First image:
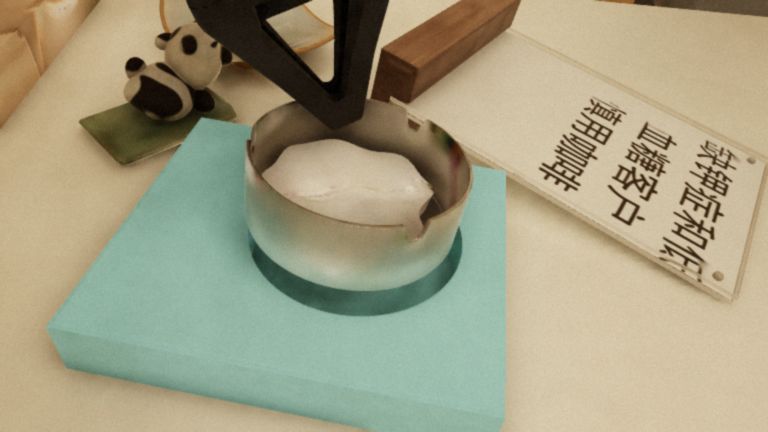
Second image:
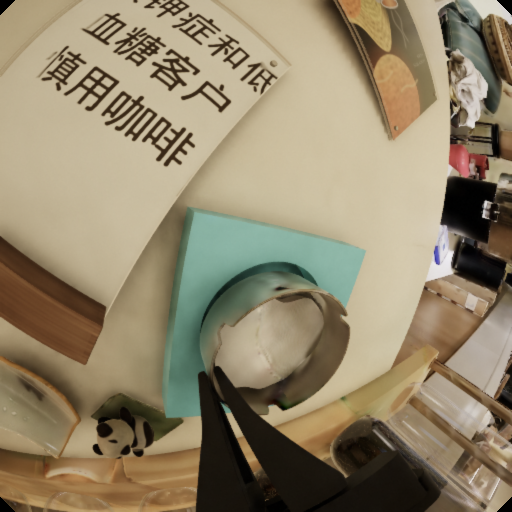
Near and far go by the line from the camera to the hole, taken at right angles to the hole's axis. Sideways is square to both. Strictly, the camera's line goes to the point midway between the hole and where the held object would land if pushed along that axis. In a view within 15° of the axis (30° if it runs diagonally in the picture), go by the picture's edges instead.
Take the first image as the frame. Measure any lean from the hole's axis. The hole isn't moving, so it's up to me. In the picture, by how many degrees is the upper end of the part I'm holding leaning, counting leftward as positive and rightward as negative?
-4°

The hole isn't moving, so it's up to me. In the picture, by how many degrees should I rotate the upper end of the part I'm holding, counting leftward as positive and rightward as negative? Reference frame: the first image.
4°

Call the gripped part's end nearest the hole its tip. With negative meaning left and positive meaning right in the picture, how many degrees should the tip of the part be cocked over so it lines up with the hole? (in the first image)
4°

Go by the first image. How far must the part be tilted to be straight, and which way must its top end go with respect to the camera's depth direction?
3 degrees, top end toward the camera

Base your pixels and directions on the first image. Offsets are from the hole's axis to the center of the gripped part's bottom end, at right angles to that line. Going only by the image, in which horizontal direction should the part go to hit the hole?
Rightward

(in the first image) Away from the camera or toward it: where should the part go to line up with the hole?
Toward it

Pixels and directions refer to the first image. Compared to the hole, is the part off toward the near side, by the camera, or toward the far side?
Toward the far side, 3 mm.

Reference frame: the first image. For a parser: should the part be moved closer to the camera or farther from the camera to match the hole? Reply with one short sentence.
It should be moved closer to the camera.
